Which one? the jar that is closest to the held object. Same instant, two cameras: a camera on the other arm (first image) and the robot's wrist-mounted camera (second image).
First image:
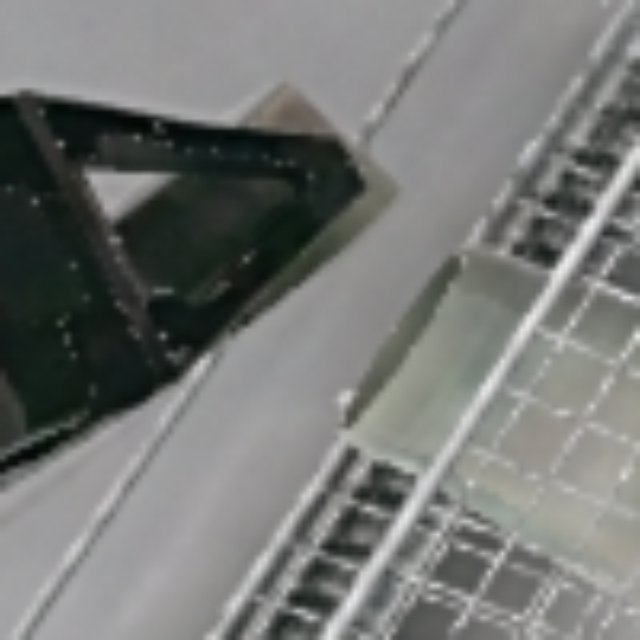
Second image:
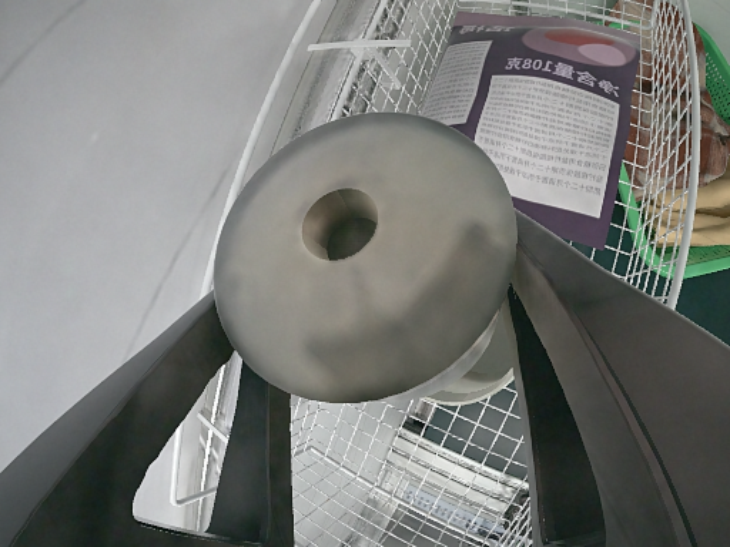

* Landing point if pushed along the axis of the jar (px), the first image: (411, 313)
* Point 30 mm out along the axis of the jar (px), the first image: (264, 281)
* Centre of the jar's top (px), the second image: (450, 330)
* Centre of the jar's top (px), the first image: (401, 338)
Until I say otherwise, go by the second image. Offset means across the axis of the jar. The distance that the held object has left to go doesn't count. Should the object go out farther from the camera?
No
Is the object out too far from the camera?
Yes
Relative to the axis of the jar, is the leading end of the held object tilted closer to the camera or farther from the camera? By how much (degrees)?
11° farther
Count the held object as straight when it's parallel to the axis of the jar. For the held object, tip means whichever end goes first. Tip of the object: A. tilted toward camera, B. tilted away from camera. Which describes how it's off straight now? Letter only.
B
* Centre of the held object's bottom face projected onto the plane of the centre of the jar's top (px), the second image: (425, 298)
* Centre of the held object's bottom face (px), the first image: (301, 267)
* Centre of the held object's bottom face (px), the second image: (394, 295)
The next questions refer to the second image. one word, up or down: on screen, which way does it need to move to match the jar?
down
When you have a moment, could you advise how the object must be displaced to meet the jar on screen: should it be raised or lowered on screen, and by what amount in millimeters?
Lowered, 10.1 mm
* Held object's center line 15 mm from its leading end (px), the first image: (249, 220)
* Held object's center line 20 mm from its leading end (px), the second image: (370, 264)
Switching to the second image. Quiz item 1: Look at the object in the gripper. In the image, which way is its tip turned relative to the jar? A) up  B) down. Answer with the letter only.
B
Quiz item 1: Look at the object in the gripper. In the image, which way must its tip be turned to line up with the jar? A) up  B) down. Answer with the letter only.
A
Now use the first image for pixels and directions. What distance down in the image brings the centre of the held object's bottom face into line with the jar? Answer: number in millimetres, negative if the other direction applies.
5.4
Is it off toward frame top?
Yes
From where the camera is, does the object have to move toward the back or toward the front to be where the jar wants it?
front
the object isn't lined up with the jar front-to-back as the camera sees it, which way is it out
back, away from the camera
